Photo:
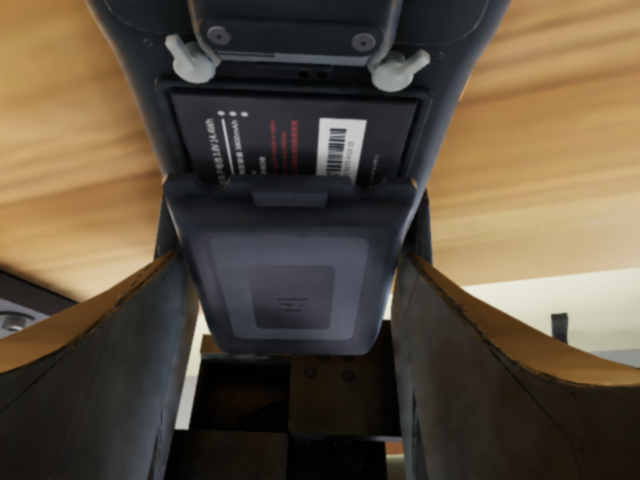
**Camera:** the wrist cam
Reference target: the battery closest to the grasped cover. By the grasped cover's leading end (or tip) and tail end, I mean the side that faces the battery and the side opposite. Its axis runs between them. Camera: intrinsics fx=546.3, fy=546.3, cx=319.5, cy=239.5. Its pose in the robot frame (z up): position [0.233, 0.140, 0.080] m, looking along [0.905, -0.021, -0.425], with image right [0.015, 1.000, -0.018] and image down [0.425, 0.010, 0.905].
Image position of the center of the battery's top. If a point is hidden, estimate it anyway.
(295, 194)
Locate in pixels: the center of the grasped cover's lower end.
(293, 274)
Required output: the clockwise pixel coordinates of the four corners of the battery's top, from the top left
(169, 95), (422, 107), (372, 254), (215, 249)
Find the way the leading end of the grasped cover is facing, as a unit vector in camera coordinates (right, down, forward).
[0.00, -0.82, 0.57]
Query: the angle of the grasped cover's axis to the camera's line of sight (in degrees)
59
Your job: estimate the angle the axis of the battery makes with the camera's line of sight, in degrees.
60
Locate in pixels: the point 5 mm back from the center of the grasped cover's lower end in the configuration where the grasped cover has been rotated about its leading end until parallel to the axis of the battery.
(292, 290)
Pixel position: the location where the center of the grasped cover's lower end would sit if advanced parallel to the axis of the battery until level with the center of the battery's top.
(294, 243)
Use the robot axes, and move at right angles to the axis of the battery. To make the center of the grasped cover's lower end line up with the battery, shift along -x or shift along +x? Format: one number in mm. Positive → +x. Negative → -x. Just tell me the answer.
-30.1
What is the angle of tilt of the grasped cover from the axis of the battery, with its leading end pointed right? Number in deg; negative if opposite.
0
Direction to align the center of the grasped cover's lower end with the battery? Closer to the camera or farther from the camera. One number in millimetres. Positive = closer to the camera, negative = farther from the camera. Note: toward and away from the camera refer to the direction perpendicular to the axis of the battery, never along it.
30.1
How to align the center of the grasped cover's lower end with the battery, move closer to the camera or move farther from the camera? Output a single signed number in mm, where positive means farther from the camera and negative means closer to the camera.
-30.1
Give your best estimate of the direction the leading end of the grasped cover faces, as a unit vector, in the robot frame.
[0.16, -0.02, -0.99]
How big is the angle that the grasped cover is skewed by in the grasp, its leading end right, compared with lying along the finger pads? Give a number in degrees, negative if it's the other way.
0
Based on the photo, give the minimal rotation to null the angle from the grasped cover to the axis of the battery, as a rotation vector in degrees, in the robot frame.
[1, 9, 0]
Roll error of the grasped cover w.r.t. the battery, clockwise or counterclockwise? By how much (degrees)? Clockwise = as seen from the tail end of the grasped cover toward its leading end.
1° counterclockwise
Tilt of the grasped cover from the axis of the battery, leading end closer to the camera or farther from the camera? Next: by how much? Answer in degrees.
9° farther
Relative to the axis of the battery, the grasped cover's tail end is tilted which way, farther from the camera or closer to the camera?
closer
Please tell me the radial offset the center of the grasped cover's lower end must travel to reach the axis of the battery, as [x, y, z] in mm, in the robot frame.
[-30.1, 1.9, 0.0]
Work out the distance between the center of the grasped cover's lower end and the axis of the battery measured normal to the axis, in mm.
30.1
